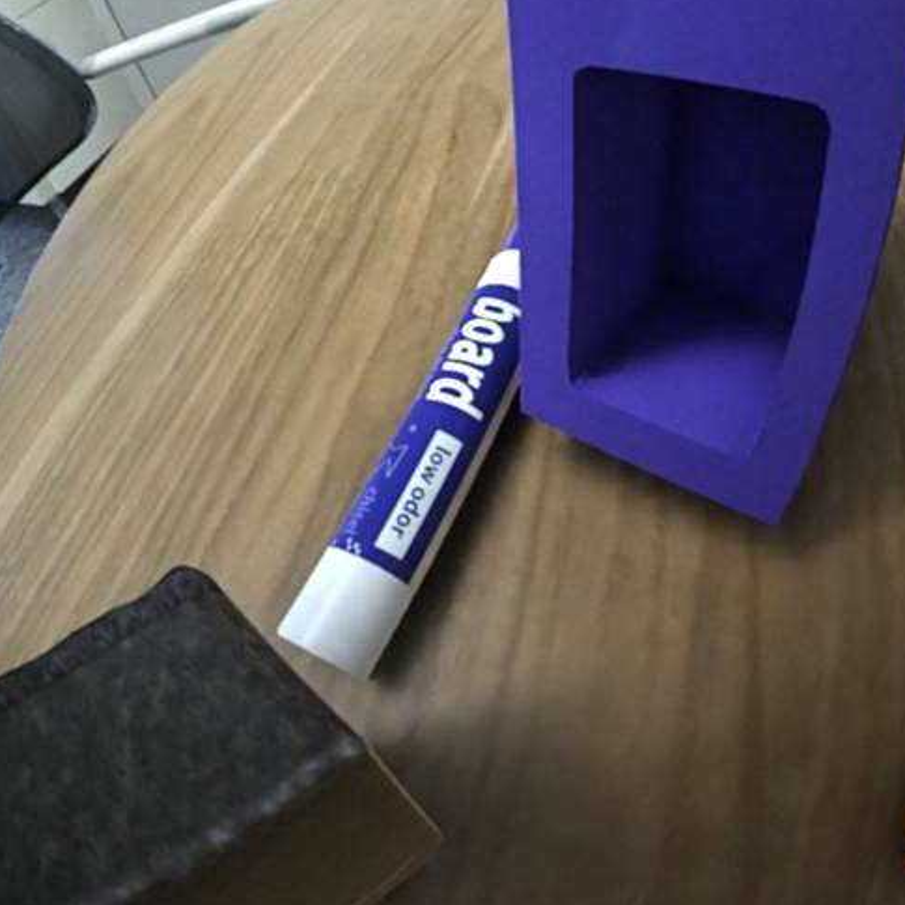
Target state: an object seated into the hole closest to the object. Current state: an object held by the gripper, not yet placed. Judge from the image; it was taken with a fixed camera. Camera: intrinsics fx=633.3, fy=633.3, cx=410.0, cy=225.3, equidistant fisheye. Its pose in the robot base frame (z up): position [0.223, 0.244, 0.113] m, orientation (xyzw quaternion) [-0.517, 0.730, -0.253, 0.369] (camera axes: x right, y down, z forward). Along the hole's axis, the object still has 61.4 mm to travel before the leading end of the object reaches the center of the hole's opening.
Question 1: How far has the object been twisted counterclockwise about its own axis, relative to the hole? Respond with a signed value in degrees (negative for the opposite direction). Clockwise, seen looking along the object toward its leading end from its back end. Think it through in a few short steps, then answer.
Across its leading end, its midline runs from [269, 657] to [422, 806]
Matched to the hole, that would run from [266, 653] to [423, 808]
So it's rolled about 5° counterclockwise
So: 5

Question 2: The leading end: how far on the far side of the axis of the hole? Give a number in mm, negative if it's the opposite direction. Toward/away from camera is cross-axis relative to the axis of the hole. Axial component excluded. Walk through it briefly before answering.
Leading end at [337, 728], hole at [678, 280]
Gap along the axis ≈ 61.4 mm
Pushed straight in, it lands at [612, 441]
Its miss has a component of 165.7 px to the far side
Scale that way ≈ 4.87 px/mm
Offset = 165.7 / 4.87 = 34.0 mm
So: 34.0

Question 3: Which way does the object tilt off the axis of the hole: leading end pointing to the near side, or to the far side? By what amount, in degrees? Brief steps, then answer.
Leading end at [337, 728]
30 mm back along its center line: [145, 858]
If it were straight, that would be at [151, 867]
The difference has a component of 1.8 px to the far side
At about 2.06 px/mm, that's 1.8 / 2.06 = 0.9 mm
Its back end leans asin(0.9 / 30) = 2° that way, so its leading end points to the near side
So: 2° to the near side

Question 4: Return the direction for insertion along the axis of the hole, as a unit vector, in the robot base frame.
[0.59, -0.77, -0.25]

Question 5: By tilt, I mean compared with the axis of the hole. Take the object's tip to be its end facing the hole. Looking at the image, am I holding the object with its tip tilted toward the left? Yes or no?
No

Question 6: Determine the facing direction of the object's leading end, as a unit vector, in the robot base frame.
[0.55, -0.80, -0.24]

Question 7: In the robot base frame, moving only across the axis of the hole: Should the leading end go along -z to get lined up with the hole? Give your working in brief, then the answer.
Move right ≈ -6.8 mm, along [-0.79, -0.48, -0.37]
Move to the far side ≈ -34.0 mm, along [0.16, 0.42, -0.89]
z: -6.8 × -0.37 + -34.0 × -0.89 = 32.8 mm
So: No

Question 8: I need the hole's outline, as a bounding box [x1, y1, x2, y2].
[565, 62, 836, 463]

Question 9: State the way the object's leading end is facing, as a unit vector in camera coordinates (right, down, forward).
[0.71, -0.40, 0.58]

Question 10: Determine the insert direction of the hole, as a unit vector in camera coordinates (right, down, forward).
[0.68, -0.40, 0.61]

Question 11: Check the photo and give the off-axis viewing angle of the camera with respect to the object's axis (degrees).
88
